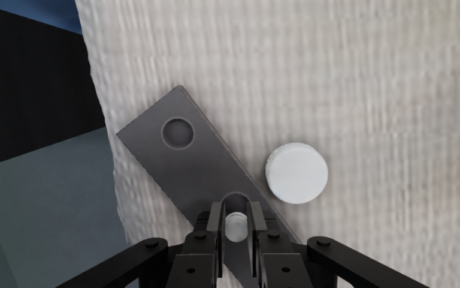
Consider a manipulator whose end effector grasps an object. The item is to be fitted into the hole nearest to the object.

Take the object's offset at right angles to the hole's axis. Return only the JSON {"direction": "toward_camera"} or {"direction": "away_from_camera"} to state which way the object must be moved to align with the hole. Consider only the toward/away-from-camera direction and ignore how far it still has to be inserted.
{"direction": "toward_camera"}

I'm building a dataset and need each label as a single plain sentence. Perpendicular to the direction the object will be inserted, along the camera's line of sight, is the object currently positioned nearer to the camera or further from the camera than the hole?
It is positioned further from the camera.

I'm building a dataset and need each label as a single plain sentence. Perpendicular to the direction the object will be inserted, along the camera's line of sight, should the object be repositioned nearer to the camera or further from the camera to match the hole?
It should be repositioned nearer to the camera.
